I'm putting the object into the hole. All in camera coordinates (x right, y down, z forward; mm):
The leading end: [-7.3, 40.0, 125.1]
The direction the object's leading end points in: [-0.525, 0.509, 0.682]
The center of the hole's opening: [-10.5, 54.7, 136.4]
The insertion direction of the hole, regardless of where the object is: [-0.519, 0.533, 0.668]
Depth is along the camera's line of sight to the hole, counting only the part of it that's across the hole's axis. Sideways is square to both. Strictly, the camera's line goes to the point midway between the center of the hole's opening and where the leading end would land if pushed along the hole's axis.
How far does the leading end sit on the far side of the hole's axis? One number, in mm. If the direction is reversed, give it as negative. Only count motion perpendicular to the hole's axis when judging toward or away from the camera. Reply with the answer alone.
-2.8

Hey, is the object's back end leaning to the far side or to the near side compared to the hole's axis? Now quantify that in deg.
1 deg to the near side

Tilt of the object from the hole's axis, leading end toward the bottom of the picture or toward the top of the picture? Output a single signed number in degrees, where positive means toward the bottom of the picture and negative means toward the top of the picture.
-1

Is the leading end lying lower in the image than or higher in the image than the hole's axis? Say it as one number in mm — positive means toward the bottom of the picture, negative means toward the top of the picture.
-7.4
